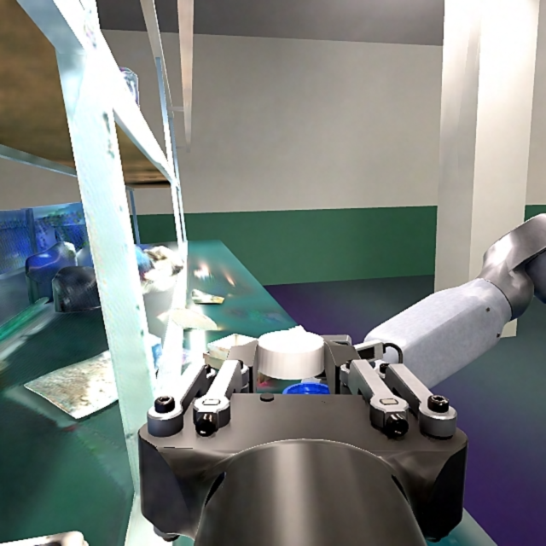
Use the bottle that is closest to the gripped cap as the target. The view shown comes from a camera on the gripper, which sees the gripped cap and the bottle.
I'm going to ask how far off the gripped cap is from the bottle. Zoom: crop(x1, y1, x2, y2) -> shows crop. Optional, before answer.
crop(230, 300, 380, 450)
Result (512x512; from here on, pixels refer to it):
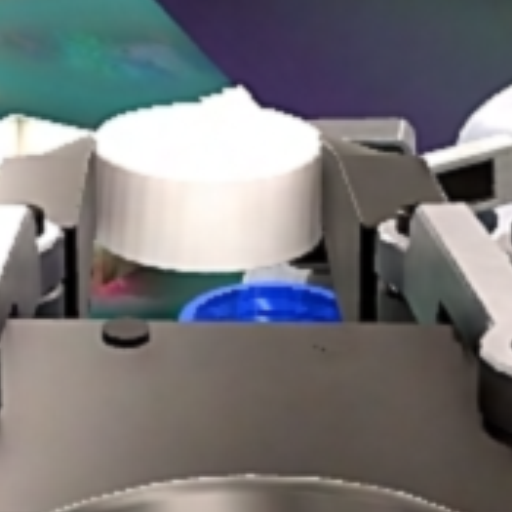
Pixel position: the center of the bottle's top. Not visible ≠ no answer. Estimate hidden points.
(273,321)
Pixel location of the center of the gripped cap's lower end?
(207,226)
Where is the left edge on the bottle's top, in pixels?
(177,321)
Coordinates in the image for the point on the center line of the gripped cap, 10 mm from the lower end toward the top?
(207,166)
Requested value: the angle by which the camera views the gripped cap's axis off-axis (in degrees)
69
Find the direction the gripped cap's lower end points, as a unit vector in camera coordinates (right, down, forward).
[0.00, 0.99, 0.15]
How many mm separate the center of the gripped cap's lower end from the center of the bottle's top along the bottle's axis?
14.0 mm
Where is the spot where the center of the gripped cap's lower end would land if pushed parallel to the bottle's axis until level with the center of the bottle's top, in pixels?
(208,309)
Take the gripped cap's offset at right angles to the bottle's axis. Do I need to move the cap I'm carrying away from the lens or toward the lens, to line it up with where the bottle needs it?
I need to move it toward the lens.
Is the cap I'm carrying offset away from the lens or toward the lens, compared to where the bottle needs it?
It's offset away from the lens.
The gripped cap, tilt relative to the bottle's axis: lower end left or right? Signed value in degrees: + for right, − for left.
-1
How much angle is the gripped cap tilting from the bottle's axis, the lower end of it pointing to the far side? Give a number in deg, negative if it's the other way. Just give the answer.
-1
